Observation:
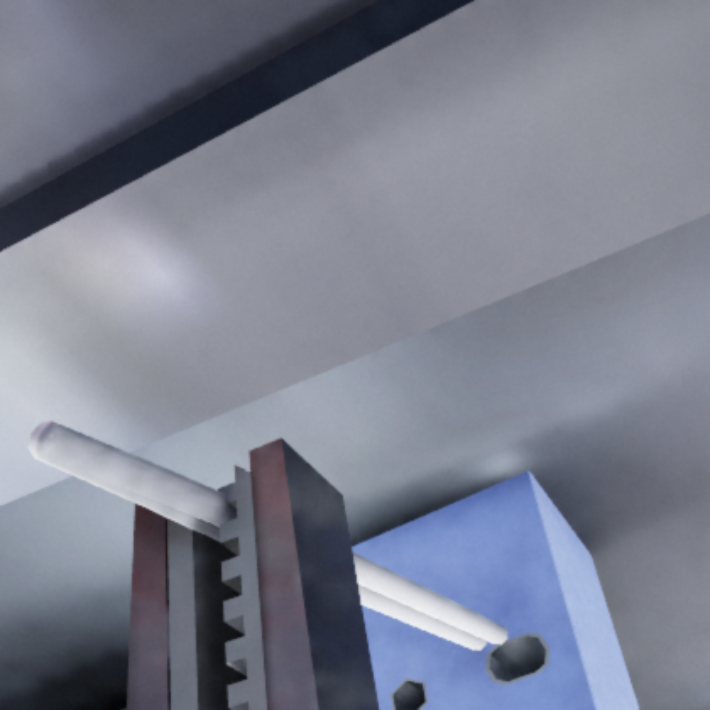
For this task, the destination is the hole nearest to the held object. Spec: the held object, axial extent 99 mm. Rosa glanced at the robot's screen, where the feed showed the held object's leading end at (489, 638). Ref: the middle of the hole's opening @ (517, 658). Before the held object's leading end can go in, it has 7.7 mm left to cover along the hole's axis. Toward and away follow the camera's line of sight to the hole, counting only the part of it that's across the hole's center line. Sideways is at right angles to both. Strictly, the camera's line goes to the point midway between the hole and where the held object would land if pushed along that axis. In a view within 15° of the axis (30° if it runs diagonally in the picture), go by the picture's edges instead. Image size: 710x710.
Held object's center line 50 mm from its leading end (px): (340, 572)
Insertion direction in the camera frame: [0.51, 0.48, 0.71]
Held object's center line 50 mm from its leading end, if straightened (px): (325, 477)
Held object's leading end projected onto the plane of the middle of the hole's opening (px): (508, 656)

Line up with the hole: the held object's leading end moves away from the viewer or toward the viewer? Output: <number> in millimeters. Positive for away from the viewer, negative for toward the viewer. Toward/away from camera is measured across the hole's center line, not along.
-1

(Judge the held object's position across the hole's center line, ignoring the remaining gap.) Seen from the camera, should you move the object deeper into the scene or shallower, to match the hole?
Shallower

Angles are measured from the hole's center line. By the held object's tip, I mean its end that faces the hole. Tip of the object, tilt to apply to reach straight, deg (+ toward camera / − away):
13.2°

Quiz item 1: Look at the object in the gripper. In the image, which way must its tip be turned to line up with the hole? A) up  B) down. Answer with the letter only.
B

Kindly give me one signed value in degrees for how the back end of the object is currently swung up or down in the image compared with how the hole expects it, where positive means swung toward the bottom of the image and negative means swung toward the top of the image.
+7.6°
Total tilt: 15.2°
